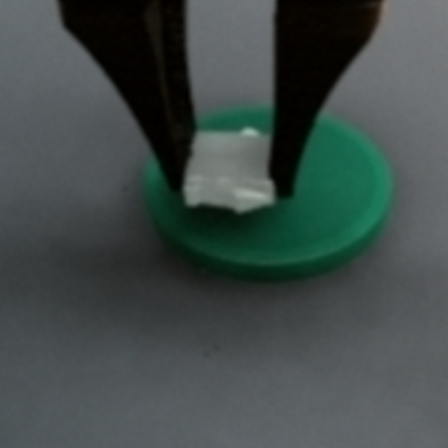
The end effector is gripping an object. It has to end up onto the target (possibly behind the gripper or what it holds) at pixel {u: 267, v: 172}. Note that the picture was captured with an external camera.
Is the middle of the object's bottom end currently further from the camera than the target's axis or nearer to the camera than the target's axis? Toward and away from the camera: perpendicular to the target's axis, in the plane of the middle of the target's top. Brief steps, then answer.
Lower end at [234, 178], target at [267, 172]
Gap along the axis ≈ 10.4 mm
Pushed straight on, it lands at [235, 203]
Its miss has a component of 30.5 px nearer to the camera
Scale that way ≈ 1.92 px/mm
Offset = 30.5 / 1.92 = 15.9 mm
Final answer: Nearer
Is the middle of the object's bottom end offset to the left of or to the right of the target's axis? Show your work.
Lower end at [234, 178], target at [267, 172]
Gap along the axis ≈ 10.4 mm
Pushed straight on, it lands at [235, 203]
Its miss has a component of 32.6 px to the left
Scale that way ≈ 2.97 px/mm
Offset = 32.6 / 2.97 = 11.0 mm
Final answer: Left
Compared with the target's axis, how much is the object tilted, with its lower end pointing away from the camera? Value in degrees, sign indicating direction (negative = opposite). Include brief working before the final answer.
Lower end at [234, 178]
10 mm back along its center line: [232, 153]
If it were straight, that would be at [232, 151]
The difference has a component of 1.2 px nearer to the camera
At about 1.97 px/mm, that's 1.2 / 1.97 = 0.6 mm
Its upper end leans asin(0.6 / 10) = 3° that way, so its lower end points further from the camera
Final answer: 3
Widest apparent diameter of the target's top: 249 px
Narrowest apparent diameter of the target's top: 159 px
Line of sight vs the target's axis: 52°
